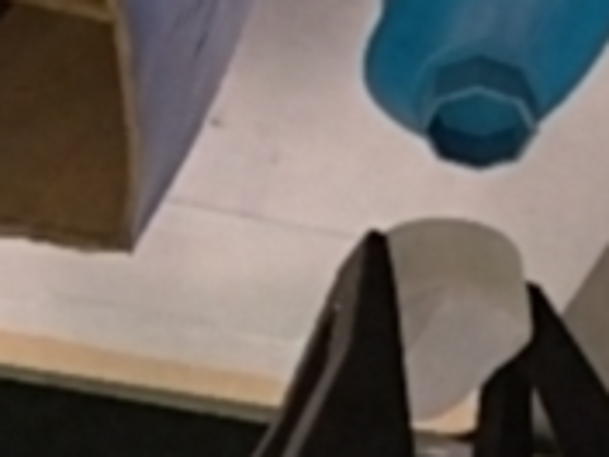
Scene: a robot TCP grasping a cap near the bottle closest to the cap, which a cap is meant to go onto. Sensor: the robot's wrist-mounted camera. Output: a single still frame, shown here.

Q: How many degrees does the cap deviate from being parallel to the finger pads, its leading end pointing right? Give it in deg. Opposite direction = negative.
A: 0
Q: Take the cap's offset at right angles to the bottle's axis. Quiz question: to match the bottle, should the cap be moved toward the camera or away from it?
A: Toward it
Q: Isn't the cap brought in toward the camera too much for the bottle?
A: No
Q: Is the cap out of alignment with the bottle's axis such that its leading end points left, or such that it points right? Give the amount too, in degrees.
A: 3 degrees left
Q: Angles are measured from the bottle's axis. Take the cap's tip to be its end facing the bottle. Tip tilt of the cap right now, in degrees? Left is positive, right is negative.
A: +3°
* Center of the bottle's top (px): (478, 131)
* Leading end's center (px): (441, 268)
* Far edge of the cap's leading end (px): (440, 314)
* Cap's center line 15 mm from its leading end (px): (441, 337)
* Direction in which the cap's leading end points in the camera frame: [0.00, -0.69, 0.72]
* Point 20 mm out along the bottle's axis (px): (476, 200)
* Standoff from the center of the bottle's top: 35.1 mm
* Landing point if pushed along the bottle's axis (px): (450, 140)
